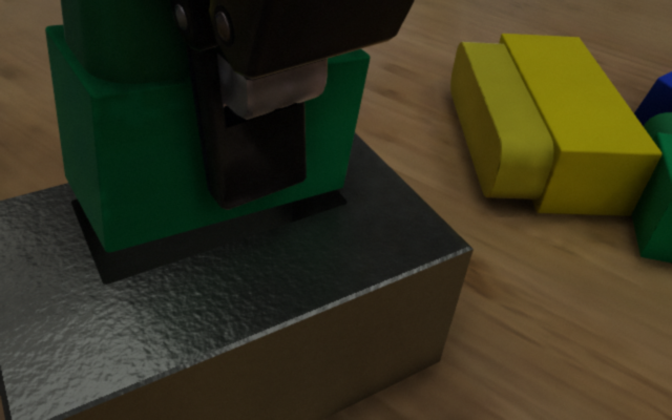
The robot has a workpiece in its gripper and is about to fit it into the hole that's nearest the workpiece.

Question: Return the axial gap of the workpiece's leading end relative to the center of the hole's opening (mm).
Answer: 6.8 mm
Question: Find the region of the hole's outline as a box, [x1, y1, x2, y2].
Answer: [70, 139, 348, 285]
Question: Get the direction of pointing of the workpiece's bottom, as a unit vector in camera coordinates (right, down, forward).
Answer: [-0.16, 0.78, 0.61]
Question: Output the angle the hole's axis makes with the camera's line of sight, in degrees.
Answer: 50 degrees
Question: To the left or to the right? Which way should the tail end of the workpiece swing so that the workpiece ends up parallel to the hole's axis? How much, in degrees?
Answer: left, 6 degrees
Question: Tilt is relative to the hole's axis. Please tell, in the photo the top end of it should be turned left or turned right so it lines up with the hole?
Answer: left
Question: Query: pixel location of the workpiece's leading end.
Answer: [211, 181]
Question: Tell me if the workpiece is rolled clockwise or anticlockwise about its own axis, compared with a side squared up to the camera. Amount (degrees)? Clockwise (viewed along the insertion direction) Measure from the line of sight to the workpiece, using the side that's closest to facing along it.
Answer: anticlockwise, 27 degrees
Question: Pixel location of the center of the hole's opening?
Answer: [212, 201]
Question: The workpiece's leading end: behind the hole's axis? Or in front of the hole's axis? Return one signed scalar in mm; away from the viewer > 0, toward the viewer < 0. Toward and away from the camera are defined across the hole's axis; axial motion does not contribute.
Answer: 0.2
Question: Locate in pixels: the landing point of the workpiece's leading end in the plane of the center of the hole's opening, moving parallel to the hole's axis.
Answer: [212, 201]
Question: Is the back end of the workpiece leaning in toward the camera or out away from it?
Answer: away
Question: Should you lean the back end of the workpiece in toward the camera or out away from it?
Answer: toward
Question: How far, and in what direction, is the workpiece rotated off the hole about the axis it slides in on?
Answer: 4 degrees counterclockwise
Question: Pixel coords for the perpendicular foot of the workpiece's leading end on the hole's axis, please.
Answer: [210, 181]
